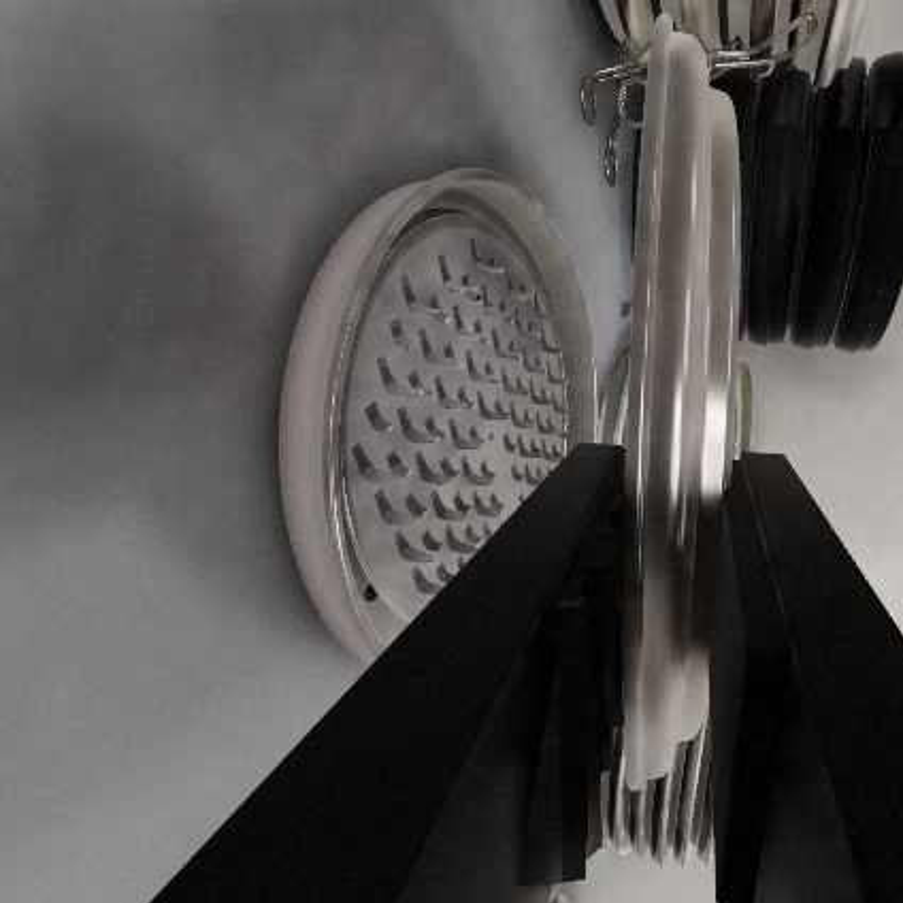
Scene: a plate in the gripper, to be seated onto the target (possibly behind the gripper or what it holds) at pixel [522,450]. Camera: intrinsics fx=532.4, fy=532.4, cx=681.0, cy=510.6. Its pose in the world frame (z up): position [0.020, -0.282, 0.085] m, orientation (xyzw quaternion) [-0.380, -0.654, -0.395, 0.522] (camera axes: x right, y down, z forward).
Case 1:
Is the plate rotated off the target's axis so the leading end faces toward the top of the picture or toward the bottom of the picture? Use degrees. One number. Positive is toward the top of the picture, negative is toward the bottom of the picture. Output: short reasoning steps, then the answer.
Leading end at [649, 438]
10 mm back along its center line: [690, 440]
If it were straight, that would be at [689, 443]
The difference has a component of 2.4 px toward the top of the picture
At about 4.16 px/mm, that's 2.4 / 4.16 = 0.6 mm
Its tail end leans asin(0.6 / 10) = 3° that way, so its leading end points toward the bottom of the picture
=> -3
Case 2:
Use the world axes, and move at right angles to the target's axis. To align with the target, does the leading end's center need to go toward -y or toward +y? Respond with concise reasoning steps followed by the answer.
Move toward the bottom of the picture ≈ 6.8 mm, along [0.88, 0.48, 0.00]
Move further from the camera ≈ 25.7 mm, along [-0.48, 0.88, 0.00]
y: 6.8 × 0.48 + 25.7 × 0.88 = 25.9 mm
=> +y
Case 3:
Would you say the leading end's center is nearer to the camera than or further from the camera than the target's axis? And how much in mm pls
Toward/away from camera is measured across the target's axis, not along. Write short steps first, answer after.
Leading end at [649, 438], target at [522, 450]
Gap along the axis ≈ 44.8 mm
Pushed straight on, it lands at [478, 421]
Its miss has a component of 44.9 px nearer to the camera
Scale that way ≈ 1.75 px/mm
Offset = 44.9 / 1.75 = 25.7 mm
=> Nearer, 25.7 mm
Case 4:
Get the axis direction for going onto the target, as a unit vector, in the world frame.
[0.00, 0.00, -1.00]
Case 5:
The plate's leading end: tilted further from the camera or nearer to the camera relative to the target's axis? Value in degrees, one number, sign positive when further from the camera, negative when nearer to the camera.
-11
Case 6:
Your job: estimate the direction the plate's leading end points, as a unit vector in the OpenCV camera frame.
[-1.00, -0.04, -0.03]
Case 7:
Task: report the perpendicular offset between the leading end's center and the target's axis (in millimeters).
26.6 mm
